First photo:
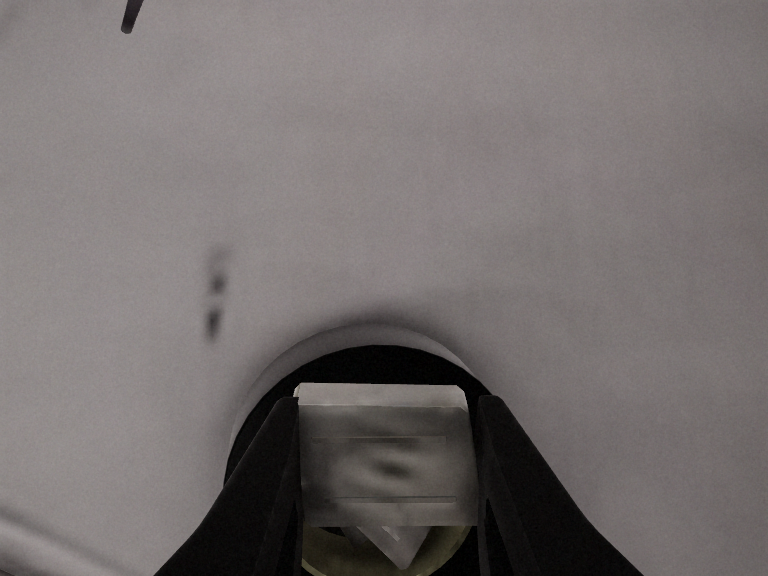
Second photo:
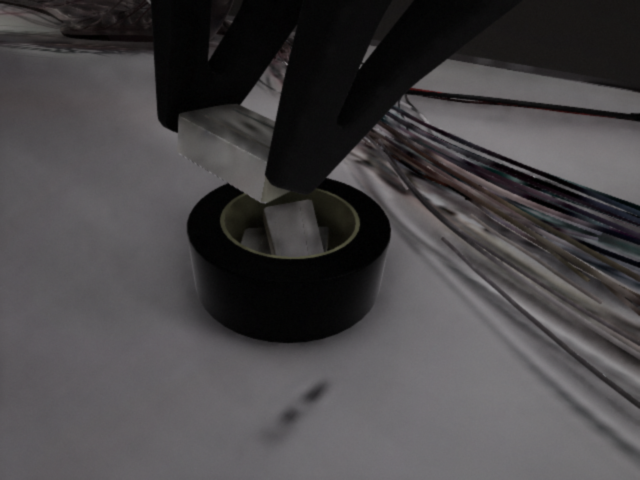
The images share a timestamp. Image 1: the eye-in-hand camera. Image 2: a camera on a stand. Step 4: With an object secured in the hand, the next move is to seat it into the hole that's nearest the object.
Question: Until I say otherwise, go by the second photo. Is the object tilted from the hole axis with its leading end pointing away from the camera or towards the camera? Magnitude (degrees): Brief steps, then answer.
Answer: Leading end at (244, 165)
10 mm back along its center line: (251, 120)
If it were straight, that would be at (242, 120)
The difference has a component of 0.5 px away from the camera
At about 1.62 px/mm, that's 0.5 / 1.62 = 0.3 mm
Its tail end leans asin(0.3 / 10) = 2° that way, so its leading end points towards the camera
Answer: towards, 2°
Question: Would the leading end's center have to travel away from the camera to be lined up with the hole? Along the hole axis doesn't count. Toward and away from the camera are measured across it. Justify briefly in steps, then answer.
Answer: The second photo: leading end at (244, 165), hole at (291, 216)
The first photo: leading end at (389, 440), hole at (377, 494)
Let g be the gap along the axis, d the offset away from the second photo's camera, and s the offset to the right in the second photo
s ≈ -11.3 mm
In the second photo it looks 10.9 mm out along the axis: 0.85 g + 0.53 d + 0.03 s = 10.9
In the first photo it looks -7.3 mm out along the axis: 0.4 g + 0.83 d + 0.39 s = -7.3
Solving: g = 22.0 mm, d = -14.1 mm
Answer: yes
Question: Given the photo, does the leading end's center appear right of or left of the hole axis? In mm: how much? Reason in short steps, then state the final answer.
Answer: Leading end at (244, 165), hole at (291, 216)
Gap along the axis ≈ 22.0 mm
Pushed straight in, it lands at (248, 246)
Its miss has a component of 42.3 px left
Scale that way ≈ 3.73 px/mm
Offset = 42.3 / 3.73 = 11.3 mm
Answer: left, 11.3 mm
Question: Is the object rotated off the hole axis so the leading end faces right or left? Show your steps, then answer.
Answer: Leading end at (244, 165)
10 mm back along its center line: (251, 120)
If it were straight, that would be at (242, 120)
The difference has a component of 8.9 px right
At about 4.93 px/mm, that's 8.9 / 4.93 = 1.8 mm
Its tail end leans asin(1.8 / 10) = 10° that way, so its leading end points left
Answer: left
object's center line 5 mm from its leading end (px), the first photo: (389, 455)
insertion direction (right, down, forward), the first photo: [-0.13, -0.15, 0.98]
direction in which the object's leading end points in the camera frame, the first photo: [-0.01, -0.29, 0.96]
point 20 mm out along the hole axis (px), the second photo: (292, 150)
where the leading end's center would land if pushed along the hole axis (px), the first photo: (373, 401)
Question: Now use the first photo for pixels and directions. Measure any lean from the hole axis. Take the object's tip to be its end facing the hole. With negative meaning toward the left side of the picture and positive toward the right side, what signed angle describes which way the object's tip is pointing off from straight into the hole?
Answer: +9°
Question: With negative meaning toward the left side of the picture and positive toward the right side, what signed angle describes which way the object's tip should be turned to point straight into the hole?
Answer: -9°
